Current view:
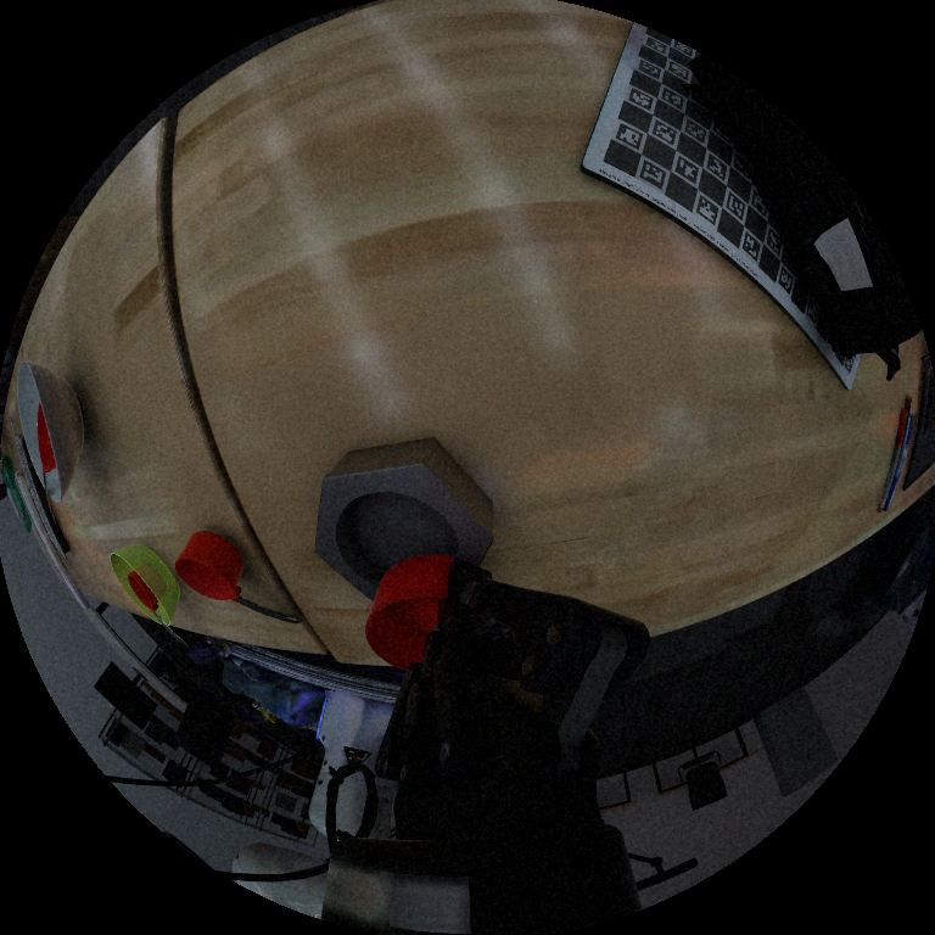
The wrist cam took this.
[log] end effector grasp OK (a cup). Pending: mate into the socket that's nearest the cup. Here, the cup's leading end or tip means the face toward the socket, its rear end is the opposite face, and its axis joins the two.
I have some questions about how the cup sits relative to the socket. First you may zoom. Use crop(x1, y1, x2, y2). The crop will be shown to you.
crop(210, 410, 560, 760)
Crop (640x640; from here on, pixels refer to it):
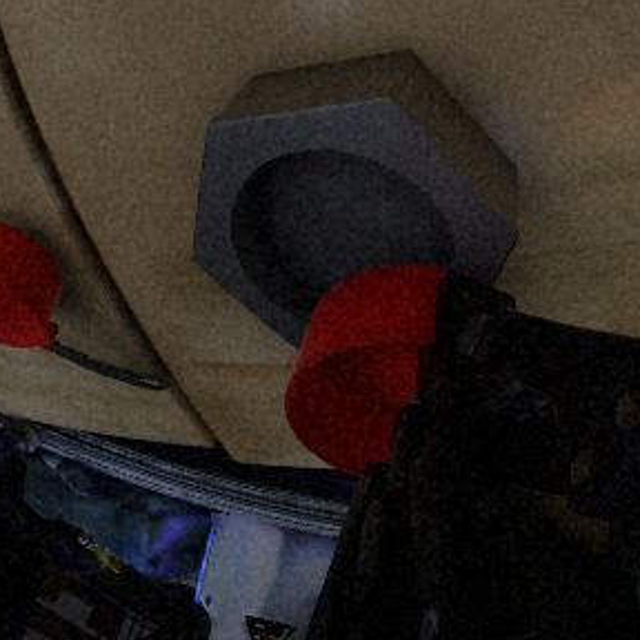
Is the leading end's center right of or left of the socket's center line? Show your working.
Leading end at (416, 342), socket at (339, 253)
Gap along the axis ≈ 4.2 mm
Pushed straight in, it lands at (417, 333)
Its miss has a component of 96.7 px right
Scale that way ≈ 3.13 px/mm
Offset = 96.7 / 3.13 = 30.9 mm
=> right
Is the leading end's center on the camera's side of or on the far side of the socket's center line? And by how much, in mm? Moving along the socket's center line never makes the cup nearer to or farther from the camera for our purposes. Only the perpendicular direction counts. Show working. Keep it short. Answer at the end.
Leading end at (416, 342), socket at (339, 253)
Gap along the axis ≈ 4.2 mm
Pushed straight in, it lands at (417, 333)
Its miss has a component of 56.5 px away from the camera
Scale that way ≈ 2.21 px/mm
Offset = 56.5 / 2.21 = 25.6 mm
=> 25.6 mm to the far side
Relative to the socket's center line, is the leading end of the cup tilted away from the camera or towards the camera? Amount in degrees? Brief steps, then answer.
Leading end at (416, 342)
20 mm back along its center line: (413, 387)
If it were straight, that would be at (408, 388)
The difference has a component of 1.7 px towards the camera
At about 1.97 px/mm, that's 1.7 / 1.97 = 0.9 mm
Its rear end leans asin(0.9 / 20) = 3° that way, so its leading end points away from the camera
=> 3° away
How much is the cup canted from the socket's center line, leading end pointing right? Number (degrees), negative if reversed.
-4
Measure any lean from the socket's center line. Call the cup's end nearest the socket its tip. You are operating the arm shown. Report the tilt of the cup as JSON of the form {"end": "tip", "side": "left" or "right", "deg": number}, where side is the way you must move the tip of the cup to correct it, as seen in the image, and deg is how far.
{"end": "tip", "side": "right", "deg": 4}
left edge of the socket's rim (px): (230, 219)
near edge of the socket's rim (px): (359, 155)
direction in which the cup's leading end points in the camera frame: [-0.02, -0.39, 0.92]
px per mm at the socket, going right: 3.2
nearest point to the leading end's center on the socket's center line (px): (335, 261)
